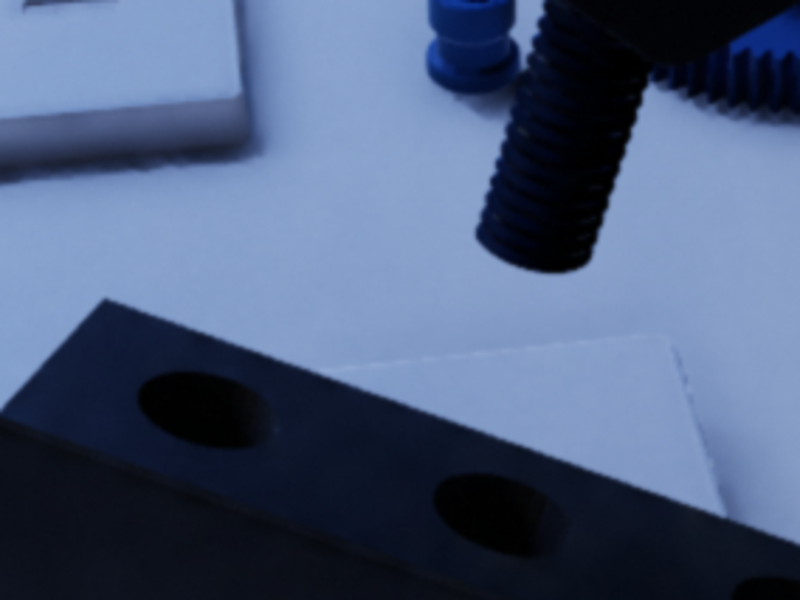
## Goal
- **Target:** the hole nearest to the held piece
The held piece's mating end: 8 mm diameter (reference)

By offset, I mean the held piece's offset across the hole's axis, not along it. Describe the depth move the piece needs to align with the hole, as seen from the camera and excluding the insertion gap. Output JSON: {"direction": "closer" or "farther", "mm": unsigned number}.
{"direction": "closer", "mm": 1.9}
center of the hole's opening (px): (503, 514)
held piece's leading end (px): (533, 245)
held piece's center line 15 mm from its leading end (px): (595, 45)
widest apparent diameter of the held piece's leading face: 120 px
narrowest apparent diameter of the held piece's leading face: 53 px
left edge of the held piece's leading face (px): (475, 226)
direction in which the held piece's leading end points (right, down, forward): [-0.28, 0.85, 0.45]
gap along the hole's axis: 19.4 mm
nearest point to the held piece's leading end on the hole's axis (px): (583, 274)
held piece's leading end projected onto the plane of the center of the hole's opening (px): (456, 484)
